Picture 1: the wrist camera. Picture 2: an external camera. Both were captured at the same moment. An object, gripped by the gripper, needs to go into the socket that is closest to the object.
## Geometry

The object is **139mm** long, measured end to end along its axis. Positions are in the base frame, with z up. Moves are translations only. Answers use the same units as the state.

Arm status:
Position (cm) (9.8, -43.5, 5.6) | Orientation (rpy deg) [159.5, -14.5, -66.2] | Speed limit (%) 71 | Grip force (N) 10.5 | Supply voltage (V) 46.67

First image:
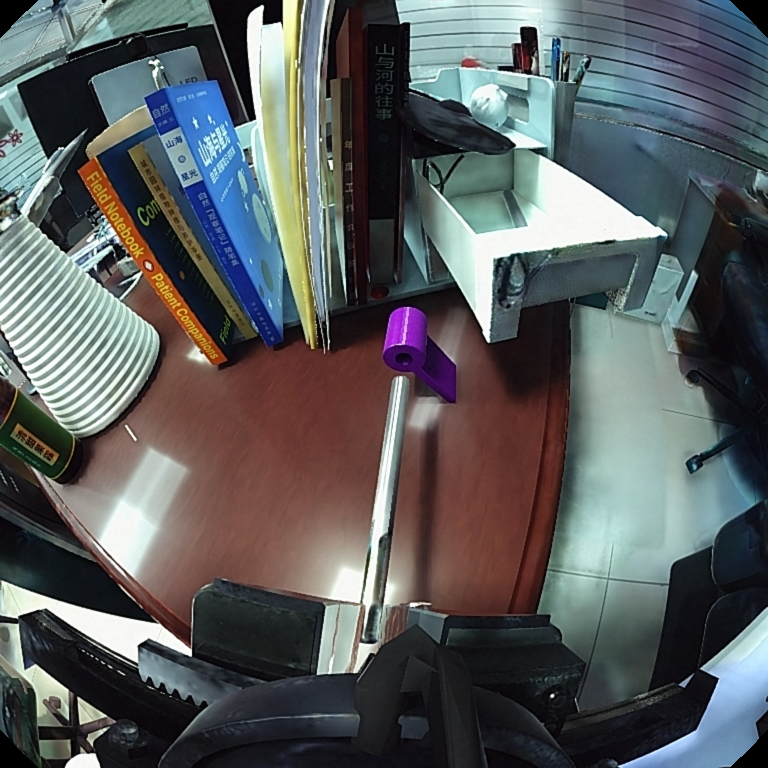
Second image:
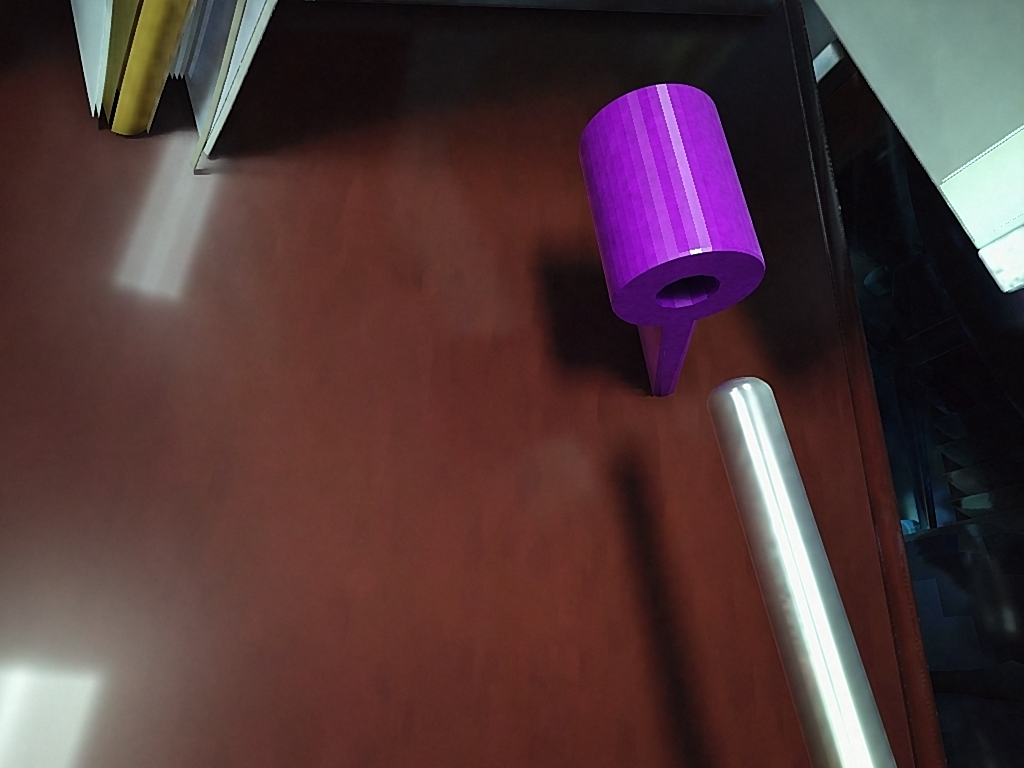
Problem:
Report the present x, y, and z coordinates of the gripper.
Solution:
(9.8, -43.5, 5.6)
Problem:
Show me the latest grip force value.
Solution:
10.5 N
